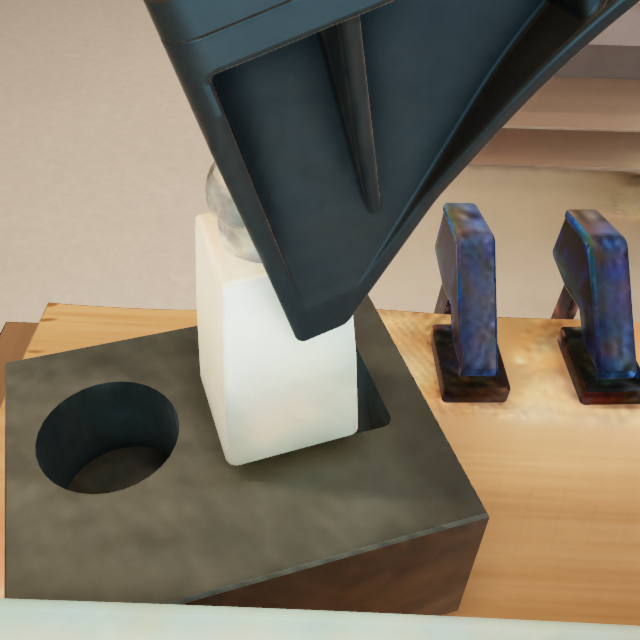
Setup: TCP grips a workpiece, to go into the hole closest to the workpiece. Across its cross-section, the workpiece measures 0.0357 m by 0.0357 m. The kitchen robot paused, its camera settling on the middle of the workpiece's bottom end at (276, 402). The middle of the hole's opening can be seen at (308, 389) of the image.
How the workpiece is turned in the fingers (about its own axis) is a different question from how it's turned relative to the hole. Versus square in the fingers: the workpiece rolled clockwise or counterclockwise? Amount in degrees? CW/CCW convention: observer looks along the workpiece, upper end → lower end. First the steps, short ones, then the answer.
Across its lower end, its midline runs from (212, 418) to (337, 386)
Square in the fingers, that would run from (212, 416) to (338, 388)
So it's rolled about 2° counterclockwise
Answer: 2° counterclockwise

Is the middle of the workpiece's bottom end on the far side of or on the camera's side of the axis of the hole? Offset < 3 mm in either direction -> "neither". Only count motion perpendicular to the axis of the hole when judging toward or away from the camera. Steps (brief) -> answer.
Lower end at (276, 402), hole at (308, 389)
Gap along the axis ≈ 3.3 mm
Pushed straight in, it lands at (276, 409)
Its miss has a component of 20.3 px towards the camera
Scale that way ≈ 2.73 px/mm
Offset = 20.3 / 2.73 = 7.4 mm
Answer: camera's side

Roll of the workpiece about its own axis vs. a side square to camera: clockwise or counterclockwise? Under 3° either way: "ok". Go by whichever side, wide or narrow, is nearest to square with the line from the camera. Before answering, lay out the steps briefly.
Across its lower end, its midline runs from (212, 418) to (337, 386)
Square to the camera, that would run from (211, 405) to (341, 398)
So it's rolled about 14° counterclockwise
Answer: counterclockwise

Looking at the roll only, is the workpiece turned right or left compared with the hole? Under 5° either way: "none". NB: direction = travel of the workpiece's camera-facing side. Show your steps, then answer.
Across its lower end, its midline runs from (212, 418) to (337, 386)
Matched to the hole, that would run from (212, 416) to (338, 387)
So it's rolled about 2° right
Answer: none

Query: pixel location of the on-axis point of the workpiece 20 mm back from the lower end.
(274, 349)

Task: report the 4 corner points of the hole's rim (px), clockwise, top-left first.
(230, 356), (349, 332), (394, 424), (260, 456)

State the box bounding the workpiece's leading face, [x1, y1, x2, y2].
[198, 344, 361, 470]

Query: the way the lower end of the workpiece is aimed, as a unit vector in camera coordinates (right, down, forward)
[-0.01, 0.74, 0.67]

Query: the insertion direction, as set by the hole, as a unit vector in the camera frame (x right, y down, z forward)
[-0.02, 0.73, 0.69]
